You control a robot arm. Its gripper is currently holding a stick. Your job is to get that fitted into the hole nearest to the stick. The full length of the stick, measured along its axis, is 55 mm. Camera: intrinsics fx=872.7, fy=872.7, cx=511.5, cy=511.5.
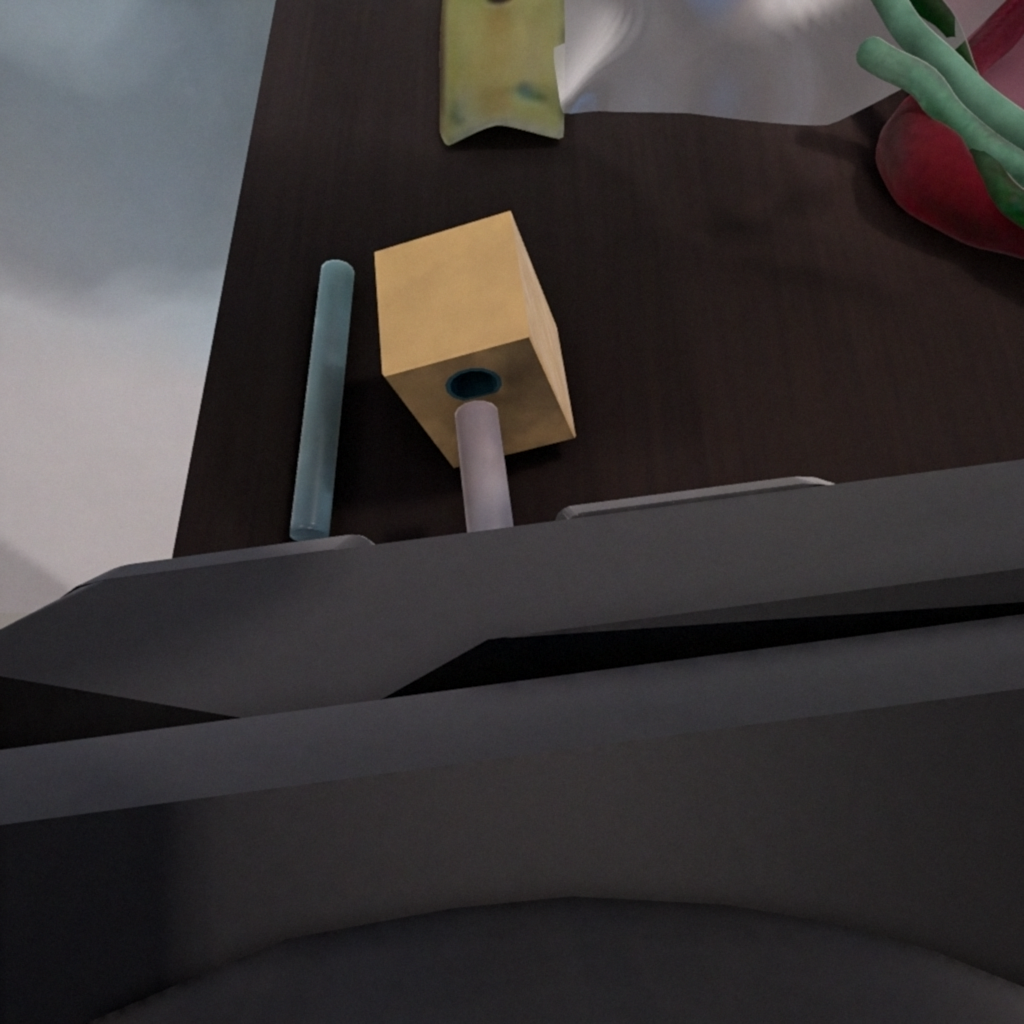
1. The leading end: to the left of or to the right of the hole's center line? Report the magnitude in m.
0.0001 m left
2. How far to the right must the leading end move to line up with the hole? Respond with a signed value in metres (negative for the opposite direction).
0.0001
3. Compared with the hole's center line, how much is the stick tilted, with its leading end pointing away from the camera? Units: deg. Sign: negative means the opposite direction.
3
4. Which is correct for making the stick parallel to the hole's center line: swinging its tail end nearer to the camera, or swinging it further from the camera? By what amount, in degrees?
3 degrees further
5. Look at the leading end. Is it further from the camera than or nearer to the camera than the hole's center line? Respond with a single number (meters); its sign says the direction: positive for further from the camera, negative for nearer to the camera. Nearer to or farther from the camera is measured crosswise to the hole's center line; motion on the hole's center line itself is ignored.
-0.0016
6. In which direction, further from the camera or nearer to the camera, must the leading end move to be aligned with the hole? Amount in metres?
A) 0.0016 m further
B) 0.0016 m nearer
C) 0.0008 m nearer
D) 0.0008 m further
A
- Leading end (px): (476, 413)
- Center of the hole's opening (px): (473, 385)
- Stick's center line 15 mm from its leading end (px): (485, 486)
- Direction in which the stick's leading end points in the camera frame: [-0.12, -0.87, 0.48]
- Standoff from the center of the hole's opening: 0.0072 m
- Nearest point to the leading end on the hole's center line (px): (477, 418)
